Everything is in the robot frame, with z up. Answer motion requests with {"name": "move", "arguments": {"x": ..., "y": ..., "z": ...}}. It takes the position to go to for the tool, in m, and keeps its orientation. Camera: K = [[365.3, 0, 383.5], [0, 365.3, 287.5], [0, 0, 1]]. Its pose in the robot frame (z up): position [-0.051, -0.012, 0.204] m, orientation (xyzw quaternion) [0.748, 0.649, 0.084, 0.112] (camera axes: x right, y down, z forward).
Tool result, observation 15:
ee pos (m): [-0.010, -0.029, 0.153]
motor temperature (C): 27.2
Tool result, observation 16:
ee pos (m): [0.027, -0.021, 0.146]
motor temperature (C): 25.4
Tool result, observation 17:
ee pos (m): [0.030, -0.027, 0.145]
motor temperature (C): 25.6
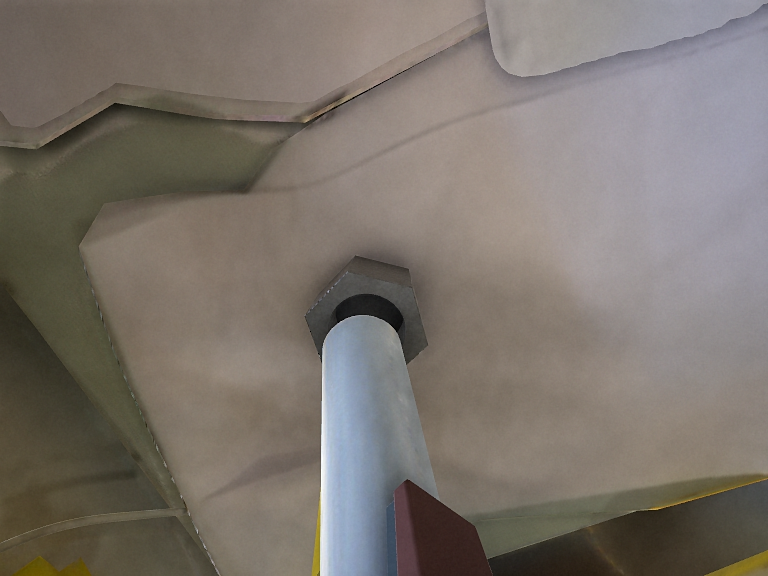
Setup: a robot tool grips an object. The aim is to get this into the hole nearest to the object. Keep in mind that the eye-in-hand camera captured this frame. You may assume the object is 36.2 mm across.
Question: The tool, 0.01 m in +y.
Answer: {"name": "move", "arguments": {"x": 0.030, "y": -0.017, "z": 0.145}}
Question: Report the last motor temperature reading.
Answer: 25.6 C
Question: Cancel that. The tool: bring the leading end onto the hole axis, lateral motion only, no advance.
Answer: {"name": "move", "arguments": {"x": 0.025, "y": -0.024, "z": 0.145}}
